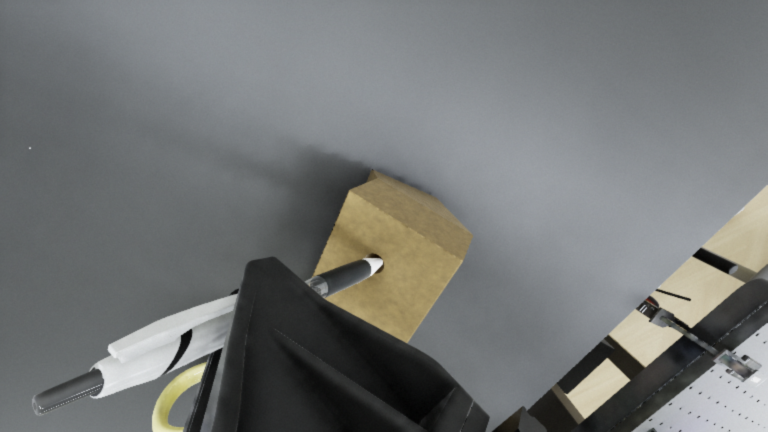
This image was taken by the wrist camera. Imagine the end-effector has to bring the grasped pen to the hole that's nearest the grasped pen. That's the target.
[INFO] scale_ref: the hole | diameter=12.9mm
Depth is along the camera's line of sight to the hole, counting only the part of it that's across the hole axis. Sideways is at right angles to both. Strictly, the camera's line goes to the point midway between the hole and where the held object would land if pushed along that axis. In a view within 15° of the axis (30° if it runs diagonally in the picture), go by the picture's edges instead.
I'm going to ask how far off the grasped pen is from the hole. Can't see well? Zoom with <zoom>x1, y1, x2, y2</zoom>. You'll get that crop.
<zoom>340, 220, 440, 320</zoom>
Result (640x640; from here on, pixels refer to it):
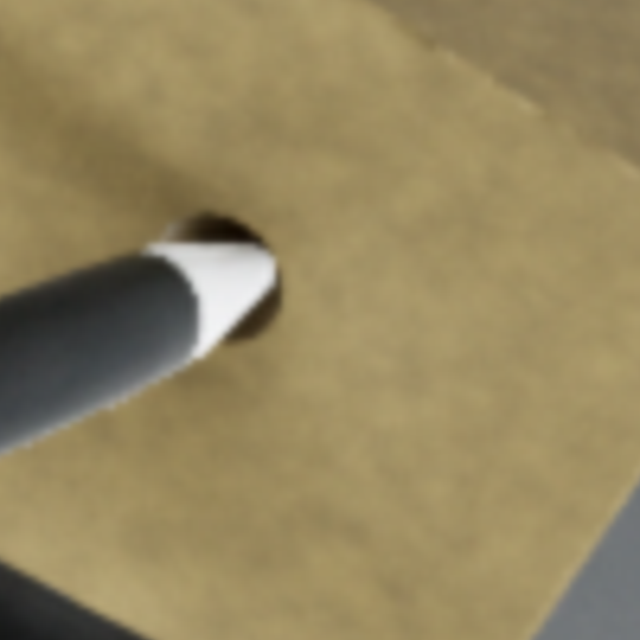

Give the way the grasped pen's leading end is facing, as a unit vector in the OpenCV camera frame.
[0.48, -0.08, 0.87]

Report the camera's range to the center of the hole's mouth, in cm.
19.1 cm

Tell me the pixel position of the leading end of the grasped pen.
(257, 267)

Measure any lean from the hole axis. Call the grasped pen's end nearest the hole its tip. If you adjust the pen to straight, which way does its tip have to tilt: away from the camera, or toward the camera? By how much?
Toward the camera, 4 degrees

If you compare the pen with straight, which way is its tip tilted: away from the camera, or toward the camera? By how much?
Away from the camera, 4 degrees

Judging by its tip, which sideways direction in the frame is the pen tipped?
Right

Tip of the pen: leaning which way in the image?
Right

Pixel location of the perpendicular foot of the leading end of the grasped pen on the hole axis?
(208, 288)

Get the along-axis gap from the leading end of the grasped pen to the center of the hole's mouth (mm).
2 mm

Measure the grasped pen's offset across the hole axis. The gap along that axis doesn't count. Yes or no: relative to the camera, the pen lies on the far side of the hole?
No

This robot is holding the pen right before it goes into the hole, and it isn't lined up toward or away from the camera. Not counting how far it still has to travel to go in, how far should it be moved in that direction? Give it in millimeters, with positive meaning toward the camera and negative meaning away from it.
-5 mm

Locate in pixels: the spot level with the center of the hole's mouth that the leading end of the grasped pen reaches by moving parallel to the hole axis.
(266, 257)

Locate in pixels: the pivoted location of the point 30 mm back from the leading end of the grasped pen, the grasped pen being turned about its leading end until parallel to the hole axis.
(106, 421)

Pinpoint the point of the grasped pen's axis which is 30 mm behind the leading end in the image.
(68, 346)

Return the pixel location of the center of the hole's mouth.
(217, 278)

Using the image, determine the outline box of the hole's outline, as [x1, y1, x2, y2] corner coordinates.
[155, 213, 282, 342]

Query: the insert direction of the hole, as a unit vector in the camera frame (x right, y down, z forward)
[0.38, -0.27, 0.89]
